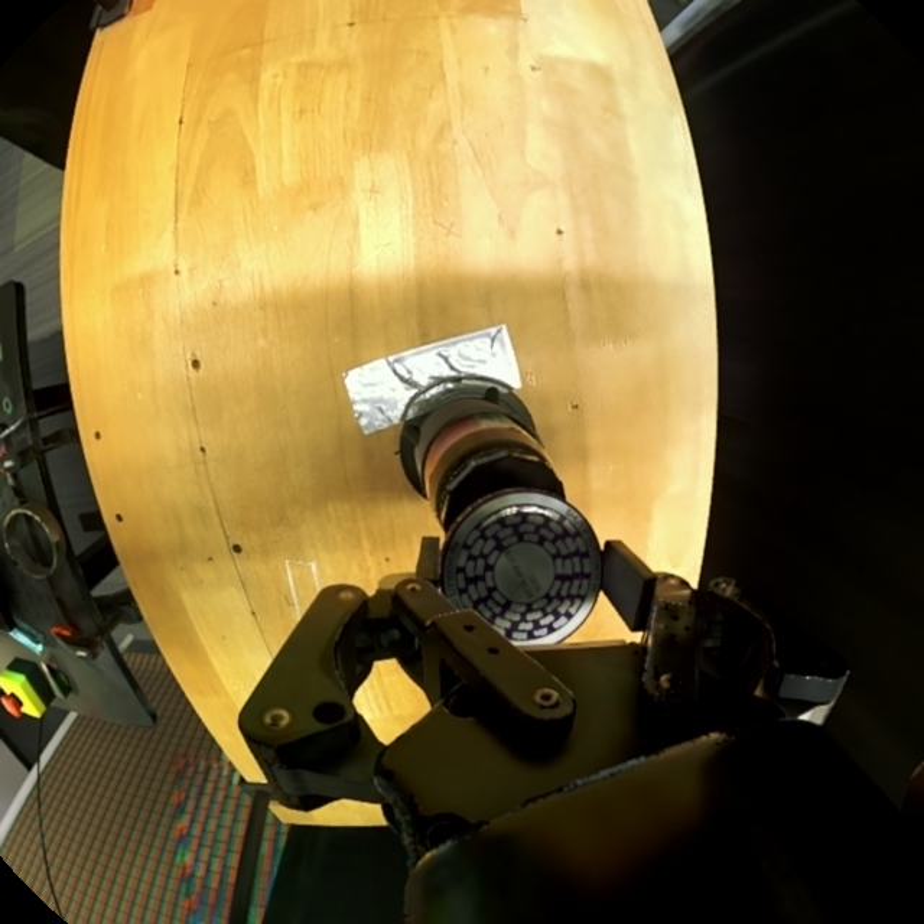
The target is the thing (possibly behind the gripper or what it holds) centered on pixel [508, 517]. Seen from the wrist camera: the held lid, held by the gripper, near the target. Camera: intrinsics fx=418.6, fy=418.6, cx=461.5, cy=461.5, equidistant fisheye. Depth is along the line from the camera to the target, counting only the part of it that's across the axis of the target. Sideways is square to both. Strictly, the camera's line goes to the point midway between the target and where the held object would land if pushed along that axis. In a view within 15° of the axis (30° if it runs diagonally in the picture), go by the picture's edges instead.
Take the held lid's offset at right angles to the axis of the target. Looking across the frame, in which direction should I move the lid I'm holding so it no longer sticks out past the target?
To the right.
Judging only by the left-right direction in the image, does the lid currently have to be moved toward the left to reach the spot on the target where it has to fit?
No
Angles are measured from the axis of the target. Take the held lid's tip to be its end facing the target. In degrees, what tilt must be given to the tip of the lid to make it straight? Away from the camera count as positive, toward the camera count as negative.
-23.8°
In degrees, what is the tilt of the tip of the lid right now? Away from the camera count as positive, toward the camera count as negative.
+23.8°
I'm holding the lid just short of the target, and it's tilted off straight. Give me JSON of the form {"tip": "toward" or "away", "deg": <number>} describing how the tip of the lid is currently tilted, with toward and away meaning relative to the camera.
{"tip": "away", "deg": 23.8}
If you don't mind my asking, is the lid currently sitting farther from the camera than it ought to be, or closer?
farther
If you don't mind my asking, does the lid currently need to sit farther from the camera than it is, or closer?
closer
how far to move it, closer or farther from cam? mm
closer, 8.1 mm
